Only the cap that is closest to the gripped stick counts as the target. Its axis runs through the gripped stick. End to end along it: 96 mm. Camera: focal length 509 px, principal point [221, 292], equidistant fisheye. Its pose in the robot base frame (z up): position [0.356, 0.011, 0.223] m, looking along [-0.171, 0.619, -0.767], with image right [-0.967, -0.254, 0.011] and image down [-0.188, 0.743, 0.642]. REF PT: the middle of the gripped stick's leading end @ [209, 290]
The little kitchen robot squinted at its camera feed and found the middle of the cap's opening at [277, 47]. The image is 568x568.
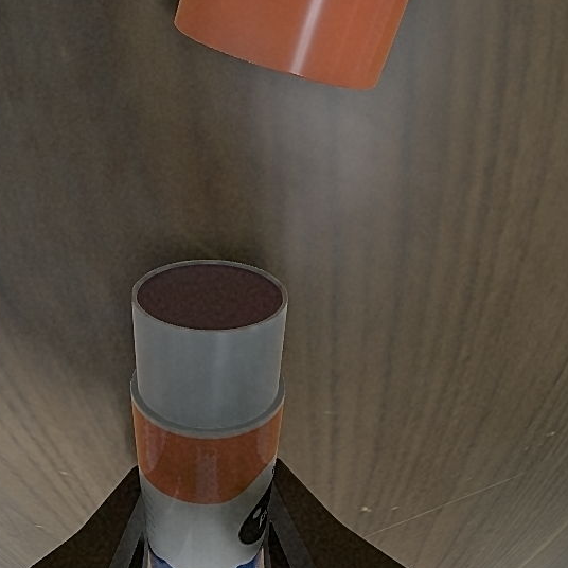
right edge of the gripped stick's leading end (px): [288, 296]
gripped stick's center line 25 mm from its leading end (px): [207, 413]
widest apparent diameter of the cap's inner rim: 196 px
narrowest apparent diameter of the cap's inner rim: 35 px
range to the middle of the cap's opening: 6.8 cm
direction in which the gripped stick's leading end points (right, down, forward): [0.03, -0.89, -0.46]
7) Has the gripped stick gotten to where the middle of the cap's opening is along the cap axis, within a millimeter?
no
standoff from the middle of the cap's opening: 37 mm
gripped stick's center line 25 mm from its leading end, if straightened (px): [178, 389]
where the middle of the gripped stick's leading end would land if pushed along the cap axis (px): [285, 59]
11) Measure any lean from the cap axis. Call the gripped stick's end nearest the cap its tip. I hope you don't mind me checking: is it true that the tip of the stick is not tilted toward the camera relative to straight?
Yes
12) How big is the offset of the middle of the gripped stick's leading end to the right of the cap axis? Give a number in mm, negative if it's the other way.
1
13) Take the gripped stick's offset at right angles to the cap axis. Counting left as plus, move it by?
1 mm
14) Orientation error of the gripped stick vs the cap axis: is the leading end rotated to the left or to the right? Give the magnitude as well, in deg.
14.6° left
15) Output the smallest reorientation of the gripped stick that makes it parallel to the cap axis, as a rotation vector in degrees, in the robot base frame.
[-13, 0, -13]
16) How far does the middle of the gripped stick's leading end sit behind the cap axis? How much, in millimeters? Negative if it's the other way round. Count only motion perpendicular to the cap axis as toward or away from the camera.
-6
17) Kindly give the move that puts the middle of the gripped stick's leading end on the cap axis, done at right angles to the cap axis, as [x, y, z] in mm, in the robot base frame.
[0.4, 0.0, -5.9]
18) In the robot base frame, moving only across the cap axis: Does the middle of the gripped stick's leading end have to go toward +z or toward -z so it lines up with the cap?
-z
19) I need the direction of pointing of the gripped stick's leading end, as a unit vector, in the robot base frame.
[0.22, -0.95, -0.21]
